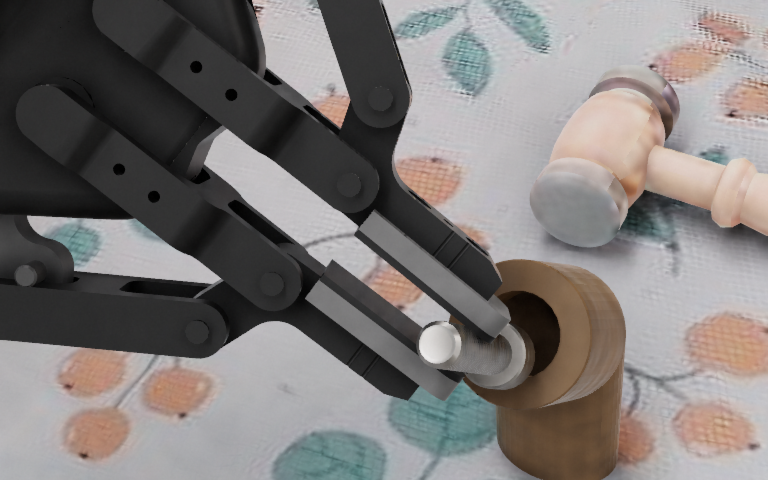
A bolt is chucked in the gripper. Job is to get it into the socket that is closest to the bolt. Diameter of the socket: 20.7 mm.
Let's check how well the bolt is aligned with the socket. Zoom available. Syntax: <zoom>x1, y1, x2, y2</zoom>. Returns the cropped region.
<zoom>350, 220, 610, 480</zoom>
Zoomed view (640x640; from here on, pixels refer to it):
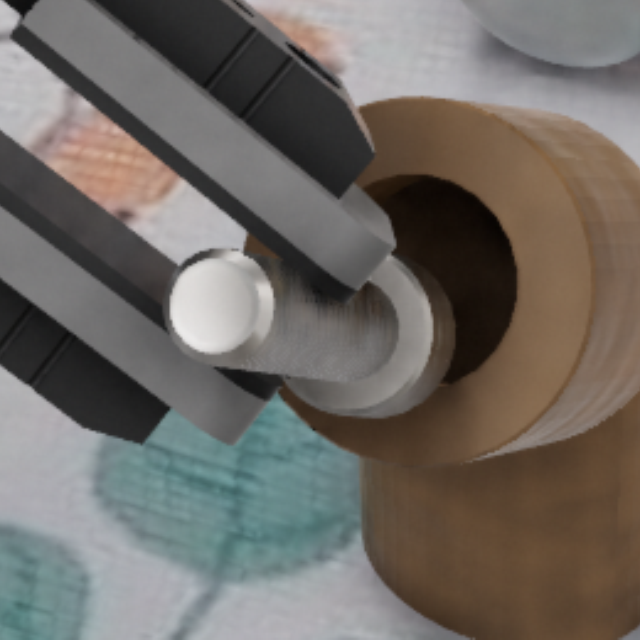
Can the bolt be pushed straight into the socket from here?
No. Swing the bolt's back end 4 deg down in the image and 3 deg farther from the camera, pivoting on its leading end. Move the bolt 4.8 mm up in the image and 3.3 mm closer to the camera. Then slide it straight in.
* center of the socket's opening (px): (413, 281)
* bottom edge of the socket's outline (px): (422, 390)
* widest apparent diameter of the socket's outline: 217 px
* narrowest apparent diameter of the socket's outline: 206 px
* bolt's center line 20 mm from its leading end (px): (317, 323)
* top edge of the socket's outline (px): (403, 173)
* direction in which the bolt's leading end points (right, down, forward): [0.35, 0.13, 0.93]
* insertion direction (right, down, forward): [0.40, 0.05, 0.92]
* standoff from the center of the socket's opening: 2.1 mm
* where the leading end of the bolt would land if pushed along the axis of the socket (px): (384, 333)
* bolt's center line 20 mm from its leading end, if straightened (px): (307, 341)
